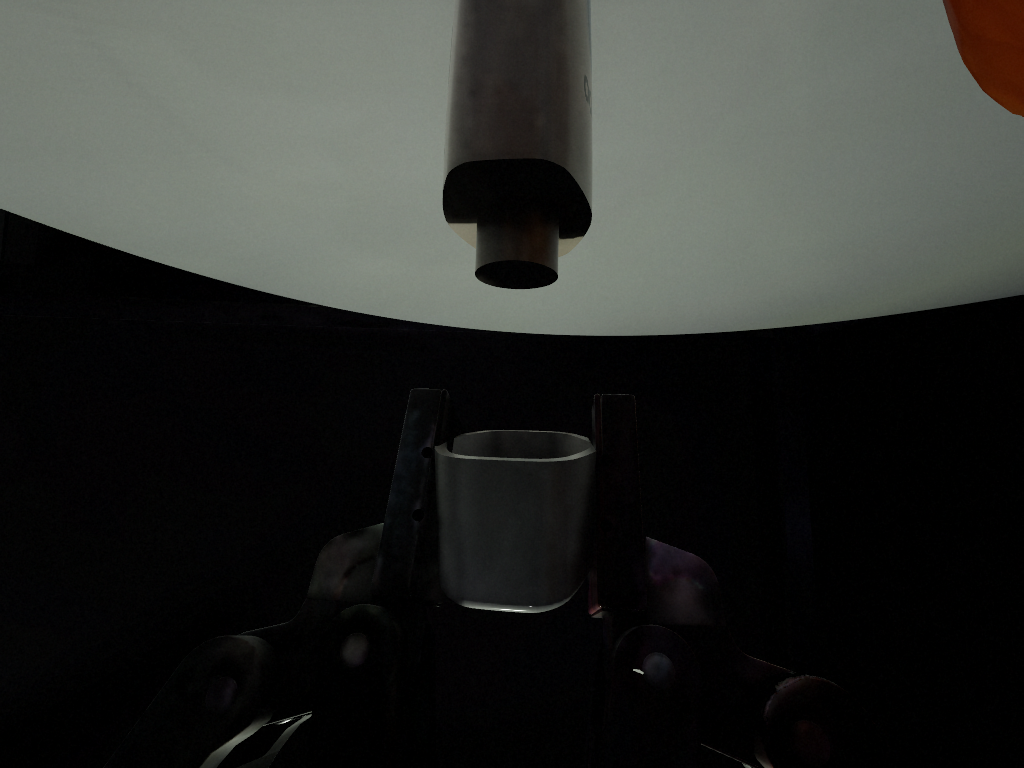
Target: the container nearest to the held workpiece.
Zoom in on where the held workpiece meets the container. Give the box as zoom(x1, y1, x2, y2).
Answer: zoom(280, 200, 710, 630)
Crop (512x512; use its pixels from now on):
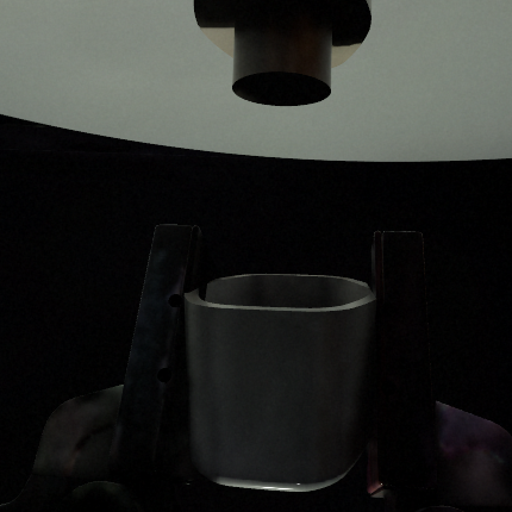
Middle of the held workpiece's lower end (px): [284, 287]
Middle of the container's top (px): [281, 91]
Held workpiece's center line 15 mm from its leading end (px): [283, 377]
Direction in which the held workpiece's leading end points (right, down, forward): [0.01, -1.00, 0.00]
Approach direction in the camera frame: [0.03, -0.99, 0.10]
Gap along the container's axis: 35.3 mm
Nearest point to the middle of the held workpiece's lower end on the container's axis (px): [276, 286]
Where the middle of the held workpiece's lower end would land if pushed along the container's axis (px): [290, 82]
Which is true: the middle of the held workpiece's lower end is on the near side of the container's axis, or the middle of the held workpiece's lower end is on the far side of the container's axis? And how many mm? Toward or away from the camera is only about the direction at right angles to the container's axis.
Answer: Near side, 5.0 mm
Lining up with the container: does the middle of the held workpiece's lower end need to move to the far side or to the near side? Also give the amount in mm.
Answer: Far side, 5.0 mm
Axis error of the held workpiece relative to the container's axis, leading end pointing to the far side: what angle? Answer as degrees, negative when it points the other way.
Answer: -6
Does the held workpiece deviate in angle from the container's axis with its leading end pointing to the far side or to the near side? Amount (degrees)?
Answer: Near side, 6°
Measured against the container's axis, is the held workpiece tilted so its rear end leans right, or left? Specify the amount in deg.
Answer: Right, 1°
